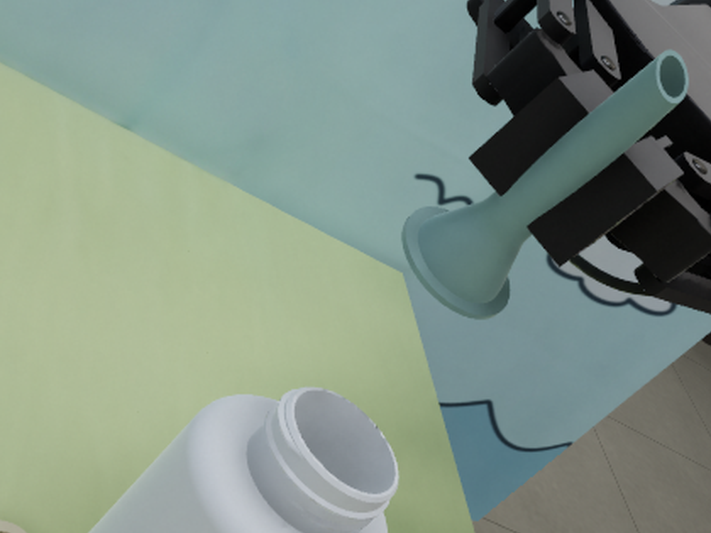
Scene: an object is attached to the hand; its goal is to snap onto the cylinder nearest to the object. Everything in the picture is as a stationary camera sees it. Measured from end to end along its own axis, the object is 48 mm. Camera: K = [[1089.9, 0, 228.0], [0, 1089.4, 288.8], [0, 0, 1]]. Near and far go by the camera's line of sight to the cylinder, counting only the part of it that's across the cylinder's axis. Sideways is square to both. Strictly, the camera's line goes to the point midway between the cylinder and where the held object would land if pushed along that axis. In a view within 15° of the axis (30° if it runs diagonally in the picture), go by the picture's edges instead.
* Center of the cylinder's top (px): (346, 439)
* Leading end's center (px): (454, 263)
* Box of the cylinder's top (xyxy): [288, 383, 401, 500]
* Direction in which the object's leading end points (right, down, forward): [-0.50, 0.53, 0.68]
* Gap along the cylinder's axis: 29.7 mm
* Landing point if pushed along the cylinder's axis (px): (345, 375)

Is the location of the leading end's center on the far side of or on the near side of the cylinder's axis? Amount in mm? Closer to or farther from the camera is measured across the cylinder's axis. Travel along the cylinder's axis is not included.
15.3 mm to the far side

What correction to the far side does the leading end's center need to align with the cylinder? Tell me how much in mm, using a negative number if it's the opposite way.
-15.3

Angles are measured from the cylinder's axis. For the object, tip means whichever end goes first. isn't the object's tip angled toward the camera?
no
